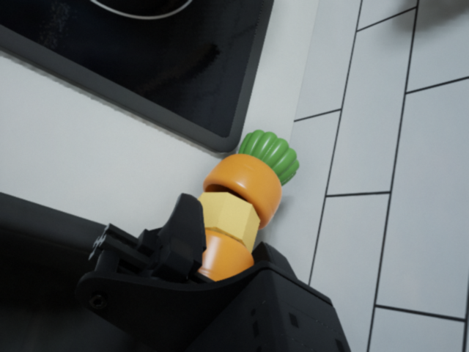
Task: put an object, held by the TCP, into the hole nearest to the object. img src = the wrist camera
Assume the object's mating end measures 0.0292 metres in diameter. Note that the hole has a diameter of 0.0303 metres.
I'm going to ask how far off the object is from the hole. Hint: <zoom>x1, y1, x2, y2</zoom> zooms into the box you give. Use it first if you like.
<zoom>140, 140, 310, 310</zoom>
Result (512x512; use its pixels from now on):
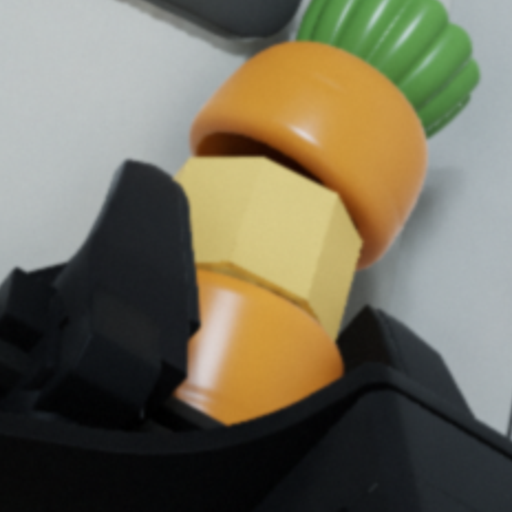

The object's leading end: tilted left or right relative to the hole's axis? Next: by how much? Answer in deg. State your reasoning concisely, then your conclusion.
Leading end at (261, 216)
30 mm back along its center line: (202, 393)
If it were straight, that would be at (143, 372)
The difference has a component of 58.9 px right
At about 7.18 px/mm, that's 58.9 / 7.18 = 8.2 mm
Its back end leans asin(8.2 / 30) = 16° that way, so its leading end points left
Answer: left, 16 deg

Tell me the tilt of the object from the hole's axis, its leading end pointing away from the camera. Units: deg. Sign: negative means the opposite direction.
+9

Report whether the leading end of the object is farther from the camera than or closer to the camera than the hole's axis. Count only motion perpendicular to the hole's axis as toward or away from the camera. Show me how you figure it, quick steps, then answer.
Leading end at (261, 216), hole at (277, 200)
Gap along the axis ≈ 5.6 mm
Pushed straight in, it lands at (281, 189)
Its miss has a component of 11.2 px closer to the camera
Scale that way ≈ 2.72 px/mm
Offset = 11.2 / 2.72 = 4.1 mm
Answer: closer

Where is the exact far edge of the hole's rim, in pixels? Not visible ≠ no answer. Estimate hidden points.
(254, 231)

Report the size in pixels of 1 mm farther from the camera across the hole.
2.7

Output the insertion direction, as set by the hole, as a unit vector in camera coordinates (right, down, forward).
[0.54, -0.70, 0.47]

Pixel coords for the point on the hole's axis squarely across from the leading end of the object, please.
(257, 227)
